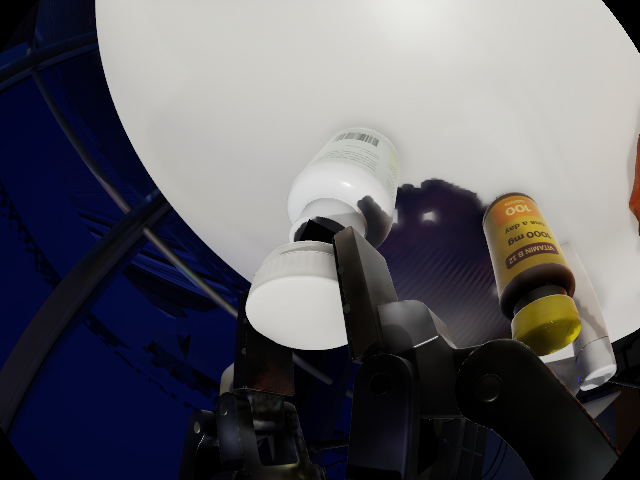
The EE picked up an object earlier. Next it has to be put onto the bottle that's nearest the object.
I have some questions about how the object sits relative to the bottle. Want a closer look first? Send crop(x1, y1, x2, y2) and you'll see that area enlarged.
crop(220, 140, 420, 340)
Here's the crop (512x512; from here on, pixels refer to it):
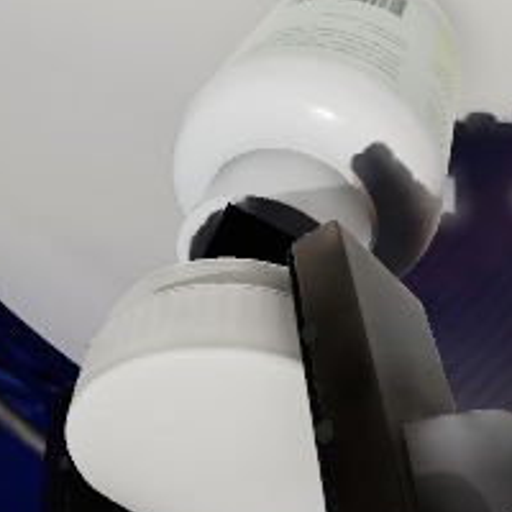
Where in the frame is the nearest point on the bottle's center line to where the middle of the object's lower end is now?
(210, 384)
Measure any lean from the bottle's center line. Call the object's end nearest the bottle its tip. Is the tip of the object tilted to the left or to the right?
The tip is tilted to the left.
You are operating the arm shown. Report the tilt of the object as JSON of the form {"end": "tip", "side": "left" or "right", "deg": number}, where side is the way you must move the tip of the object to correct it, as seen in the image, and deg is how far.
{"end": "tip", "side": "right", "deg": 14}
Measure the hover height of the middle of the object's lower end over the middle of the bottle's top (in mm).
25 mm
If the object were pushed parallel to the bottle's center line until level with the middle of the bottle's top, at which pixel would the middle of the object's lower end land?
(285, 247)
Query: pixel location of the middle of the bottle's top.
(263, 271)
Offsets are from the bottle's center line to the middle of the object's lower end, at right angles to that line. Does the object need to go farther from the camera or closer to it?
Farther from the camera, by 7 mm.
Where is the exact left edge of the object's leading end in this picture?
(104, 327)
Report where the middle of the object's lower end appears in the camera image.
(233, 362)
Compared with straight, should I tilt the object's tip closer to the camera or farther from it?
Closer to the camera.
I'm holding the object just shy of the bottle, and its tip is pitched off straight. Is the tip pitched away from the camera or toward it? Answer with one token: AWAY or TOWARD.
AWAY
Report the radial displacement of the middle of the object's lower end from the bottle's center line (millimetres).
8 mm
